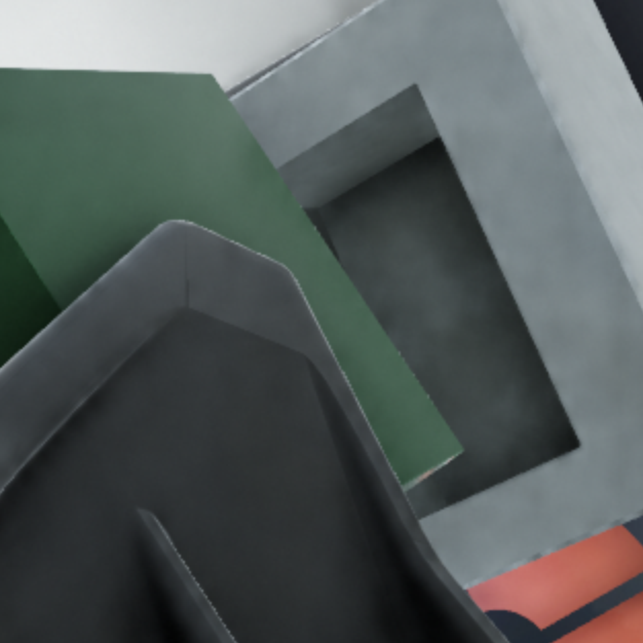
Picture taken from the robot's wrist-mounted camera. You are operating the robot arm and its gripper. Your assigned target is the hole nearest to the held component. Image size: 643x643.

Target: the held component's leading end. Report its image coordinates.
[231, 341]
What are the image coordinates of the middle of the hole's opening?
[387, 319]
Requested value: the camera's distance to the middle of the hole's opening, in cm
15.3 cm
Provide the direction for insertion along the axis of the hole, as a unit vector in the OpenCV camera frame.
[0.47, -0.06, 0.88]
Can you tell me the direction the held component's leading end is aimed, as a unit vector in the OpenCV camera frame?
[0.42, -0.14, 0.90]
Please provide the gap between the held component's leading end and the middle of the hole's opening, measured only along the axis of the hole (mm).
28.2
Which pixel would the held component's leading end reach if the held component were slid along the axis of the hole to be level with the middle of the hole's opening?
[384, 323]
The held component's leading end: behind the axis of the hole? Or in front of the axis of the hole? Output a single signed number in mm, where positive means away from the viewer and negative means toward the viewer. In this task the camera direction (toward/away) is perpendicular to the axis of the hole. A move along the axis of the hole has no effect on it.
0.5
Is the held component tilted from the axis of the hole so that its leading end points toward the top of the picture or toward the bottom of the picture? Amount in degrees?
5° up
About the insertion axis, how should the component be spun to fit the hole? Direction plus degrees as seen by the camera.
CW 9°
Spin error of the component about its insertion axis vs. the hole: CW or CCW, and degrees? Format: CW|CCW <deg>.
CCW 9
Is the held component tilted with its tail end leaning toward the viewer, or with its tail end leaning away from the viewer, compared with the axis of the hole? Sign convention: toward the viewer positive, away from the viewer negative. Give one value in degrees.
2
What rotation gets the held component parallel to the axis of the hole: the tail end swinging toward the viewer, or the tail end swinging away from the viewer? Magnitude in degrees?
2° away
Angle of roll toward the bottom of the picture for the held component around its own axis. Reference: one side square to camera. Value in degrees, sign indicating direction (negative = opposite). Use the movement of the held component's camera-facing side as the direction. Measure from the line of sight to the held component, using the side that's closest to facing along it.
-20
